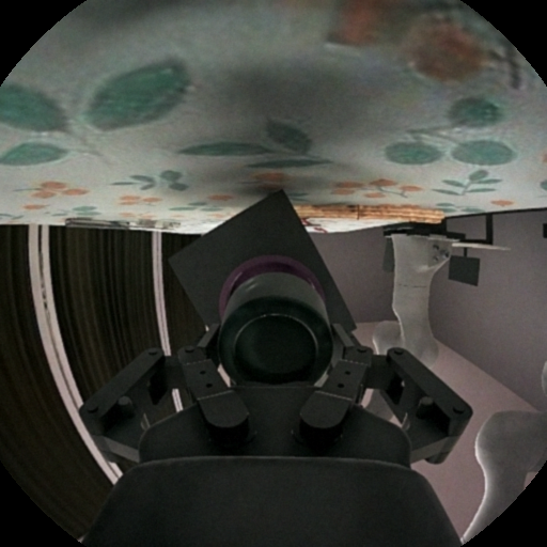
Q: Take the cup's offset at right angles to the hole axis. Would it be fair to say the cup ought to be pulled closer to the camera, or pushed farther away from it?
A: pulled

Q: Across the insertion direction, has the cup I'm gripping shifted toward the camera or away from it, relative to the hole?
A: It has shifted away from the camera.

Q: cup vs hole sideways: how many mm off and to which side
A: 4 mm, right
